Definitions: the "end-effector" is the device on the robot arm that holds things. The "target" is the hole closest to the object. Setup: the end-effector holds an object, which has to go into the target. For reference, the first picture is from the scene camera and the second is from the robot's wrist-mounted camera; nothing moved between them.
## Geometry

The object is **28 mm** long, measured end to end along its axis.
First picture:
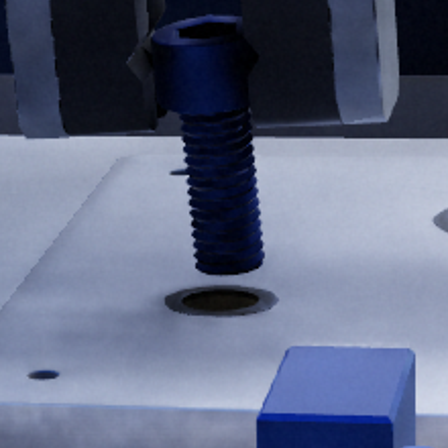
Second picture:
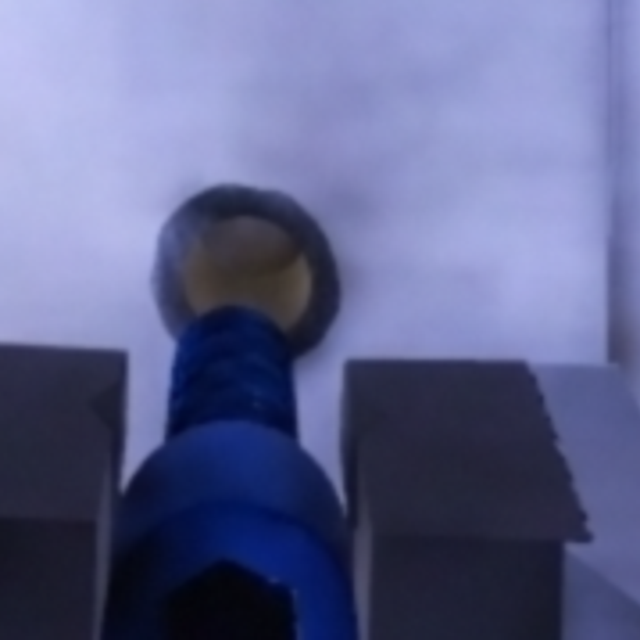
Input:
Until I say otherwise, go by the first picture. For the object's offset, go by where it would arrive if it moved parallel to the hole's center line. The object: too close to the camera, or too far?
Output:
Too far

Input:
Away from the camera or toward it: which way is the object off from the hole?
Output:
away

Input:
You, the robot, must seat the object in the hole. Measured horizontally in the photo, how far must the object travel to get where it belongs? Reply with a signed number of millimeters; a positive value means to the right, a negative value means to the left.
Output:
-1 mm

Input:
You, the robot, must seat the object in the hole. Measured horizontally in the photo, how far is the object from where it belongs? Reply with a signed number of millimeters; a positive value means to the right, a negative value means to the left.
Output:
+1 mm

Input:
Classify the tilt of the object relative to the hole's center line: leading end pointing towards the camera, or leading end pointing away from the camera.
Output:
away

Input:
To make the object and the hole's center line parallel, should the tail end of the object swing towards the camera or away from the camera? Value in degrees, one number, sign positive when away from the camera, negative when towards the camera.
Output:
4

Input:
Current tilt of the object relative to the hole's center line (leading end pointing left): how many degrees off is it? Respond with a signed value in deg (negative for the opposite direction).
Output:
-4
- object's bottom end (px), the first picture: [230, 265]
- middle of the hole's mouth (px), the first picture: [220, 300]
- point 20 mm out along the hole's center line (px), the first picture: [216, 128]
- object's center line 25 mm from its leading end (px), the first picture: [208, 55]
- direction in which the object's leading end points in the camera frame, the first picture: [0.12, 0.94, 0.33]
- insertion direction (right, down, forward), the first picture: [0.05, 0.96, 0.26]
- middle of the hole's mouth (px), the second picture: [246, 282]
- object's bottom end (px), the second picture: [232, 366]
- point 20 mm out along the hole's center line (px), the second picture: [224, 464]
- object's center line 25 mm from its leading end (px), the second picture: [229, 603]
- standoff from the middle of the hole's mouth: 3 mm
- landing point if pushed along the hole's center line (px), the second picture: [235, 341]
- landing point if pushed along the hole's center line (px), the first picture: [231, 290]

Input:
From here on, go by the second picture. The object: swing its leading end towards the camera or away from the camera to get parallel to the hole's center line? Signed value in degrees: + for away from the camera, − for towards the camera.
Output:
-5
